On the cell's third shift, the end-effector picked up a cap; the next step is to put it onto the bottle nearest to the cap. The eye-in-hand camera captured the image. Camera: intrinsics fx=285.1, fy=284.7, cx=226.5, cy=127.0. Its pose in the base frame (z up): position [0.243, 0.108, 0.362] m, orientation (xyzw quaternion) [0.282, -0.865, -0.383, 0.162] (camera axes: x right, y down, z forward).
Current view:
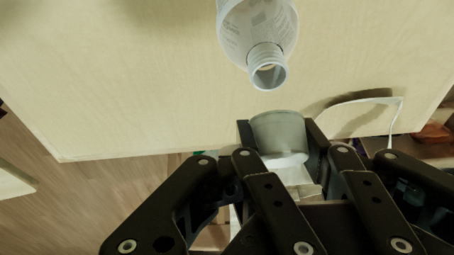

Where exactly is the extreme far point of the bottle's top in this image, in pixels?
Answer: [272, 90]
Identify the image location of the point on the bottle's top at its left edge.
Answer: [251, 82]
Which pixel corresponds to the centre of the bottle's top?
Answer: [269, 77]
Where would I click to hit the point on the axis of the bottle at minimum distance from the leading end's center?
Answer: [280, 121]
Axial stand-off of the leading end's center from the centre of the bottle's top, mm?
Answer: 39.4 mm
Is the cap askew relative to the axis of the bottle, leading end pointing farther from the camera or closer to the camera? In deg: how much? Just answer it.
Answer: 16° closer
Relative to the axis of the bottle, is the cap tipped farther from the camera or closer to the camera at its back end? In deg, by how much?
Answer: 16° farther
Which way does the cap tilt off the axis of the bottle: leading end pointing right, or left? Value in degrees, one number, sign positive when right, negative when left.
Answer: 6
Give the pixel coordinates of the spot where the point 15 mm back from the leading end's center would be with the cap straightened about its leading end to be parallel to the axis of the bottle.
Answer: [280, 142]
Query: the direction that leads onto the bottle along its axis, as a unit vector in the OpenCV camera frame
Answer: [-0.06, -0.75, 0.65]
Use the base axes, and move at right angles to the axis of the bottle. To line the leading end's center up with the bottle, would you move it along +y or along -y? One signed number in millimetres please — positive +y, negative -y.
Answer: -2.4
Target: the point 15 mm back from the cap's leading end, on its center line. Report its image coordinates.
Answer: [278, 146]
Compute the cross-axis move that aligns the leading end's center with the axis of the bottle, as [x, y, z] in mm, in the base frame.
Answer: [-1.9, -2.4, 0.0]
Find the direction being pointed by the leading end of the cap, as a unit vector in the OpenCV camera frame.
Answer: [-0.04, -0.91, 0.40]
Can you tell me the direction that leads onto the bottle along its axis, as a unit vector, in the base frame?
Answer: [0.00, 0.00, -1.00]
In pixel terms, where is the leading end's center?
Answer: [275, 122]
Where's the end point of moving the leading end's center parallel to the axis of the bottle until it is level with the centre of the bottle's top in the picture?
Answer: [265, 78]
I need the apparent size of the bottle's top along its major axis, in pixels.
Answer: 38
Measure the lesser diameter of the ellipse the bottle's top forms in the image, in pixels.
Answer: 29
